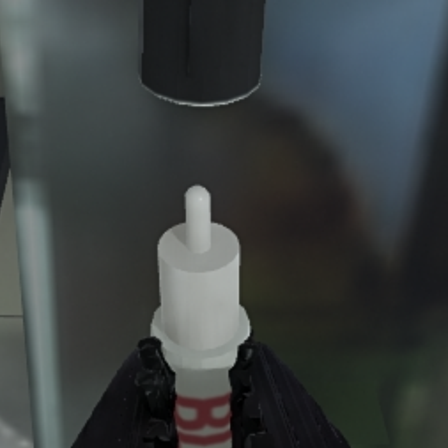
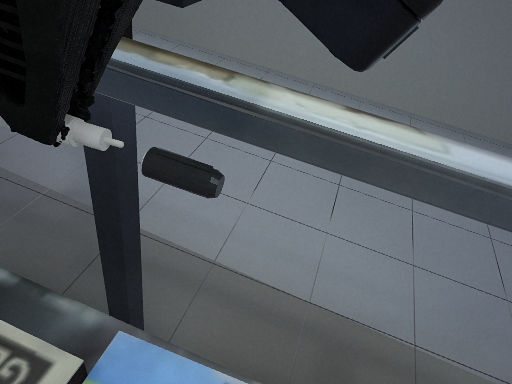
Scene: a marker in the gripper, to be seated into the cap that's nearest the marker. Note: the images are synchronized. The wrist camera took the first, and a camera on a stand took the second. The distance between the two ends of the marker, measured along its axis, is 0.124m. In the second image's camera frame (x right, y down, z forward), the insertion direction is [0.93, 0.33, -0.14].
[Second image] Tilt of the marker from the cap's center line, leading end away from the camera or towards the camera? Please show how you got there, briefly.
Leading end at [123, 145]
10 mm back along its center line: [96, 137]
If it were straight, that would be at [97, 135]
The difference has a component of 0.5 px towards the camera
At about 1.81 px/mm, that's 0.5 / 1.81 = 0.3 mm
Its tail end leans asin(0.3 / 10) = 2° that way, so its leading end points away from the camera
So: Away
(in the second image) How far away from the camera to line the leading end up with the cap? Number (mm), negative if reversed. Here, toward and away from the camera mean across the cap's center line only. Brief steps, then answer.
The second image: leading end at [123, 145], cap at [149, 161]
The first image: leading end at [197, 187], cap at [199, 77]
Let g be the gap along the axis, d the offset away from the second image's camera, and s the offset downward in the second image
s ≈ -2.0 mm
In the second image it looks 9.2 mm out along the axis: 0.91 g - 0.43 d = 9.2
In the first image it looks 0.2 mm across the axis (right is positive): -0.79 d + 0.61 s = 0.2
Solving: g = 9.3 mm, d = -1.8 mm
So: 1.8
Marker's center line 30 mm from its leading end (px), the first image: [202, 417]
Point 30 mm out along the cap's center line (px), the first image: [188, 339]
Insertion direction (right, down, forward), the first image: [0.01, -0.83, -0.56]
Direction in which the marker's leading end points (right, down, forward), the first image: [-0.05, -0.82, -0.57]
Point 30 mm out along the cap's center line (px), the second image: [70, 132]
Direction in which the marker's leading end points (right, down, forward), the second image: [0.95, 0.29, -0.11]
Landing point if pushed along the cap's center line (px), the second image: [148, 154]
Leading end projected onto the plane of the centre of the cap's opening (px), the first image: [201, 93]
